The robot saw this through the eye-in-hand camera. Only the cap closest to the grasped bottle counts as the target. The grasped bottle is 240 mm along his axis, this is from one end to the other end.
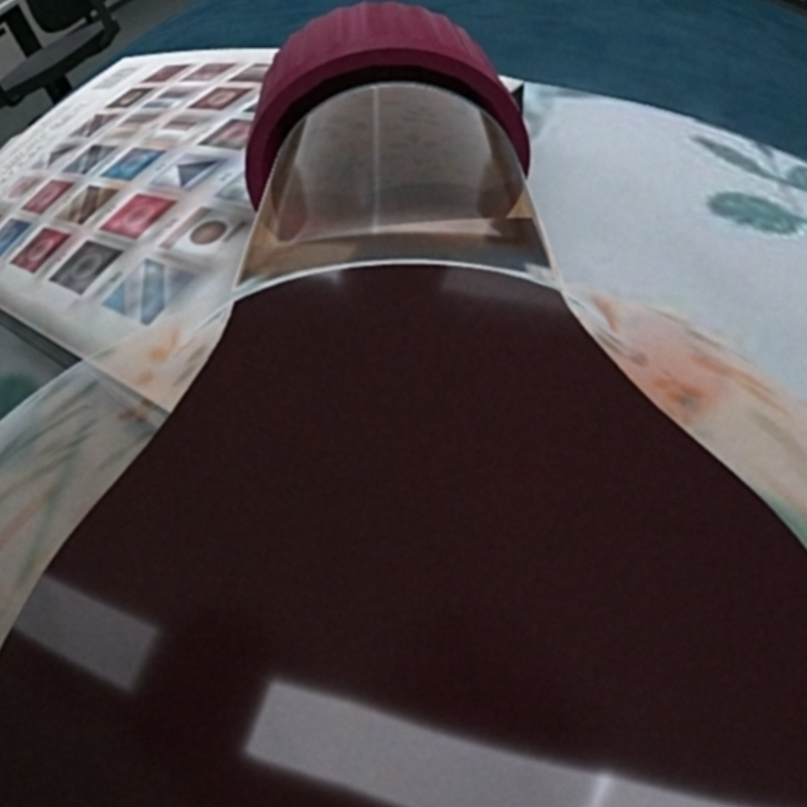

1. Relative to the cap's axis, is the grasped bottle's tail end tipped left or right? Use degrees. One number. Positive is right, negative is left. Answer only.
-4
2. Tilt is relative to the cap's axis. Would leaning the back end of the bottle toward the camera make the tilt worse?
Yes
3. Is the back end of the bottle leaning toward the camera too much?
Yes
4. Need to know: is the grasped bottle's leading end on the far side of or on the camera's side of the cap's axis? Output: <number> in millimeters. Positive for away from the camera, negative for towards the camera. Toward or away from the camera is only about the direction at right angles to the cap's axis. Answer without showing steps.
0
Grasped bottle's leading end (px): [396, 192]
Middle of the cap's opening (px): [389, 173]
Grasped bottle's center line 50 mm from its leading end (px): [416, 740]
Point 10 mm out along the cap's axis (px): [399, 228]
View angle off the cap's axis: 34°
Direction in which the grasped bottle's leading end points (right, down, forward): [-0.01, -0.92, 0.39]
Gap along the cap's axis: 4 mm
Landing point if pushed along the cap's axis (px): [392, 172]
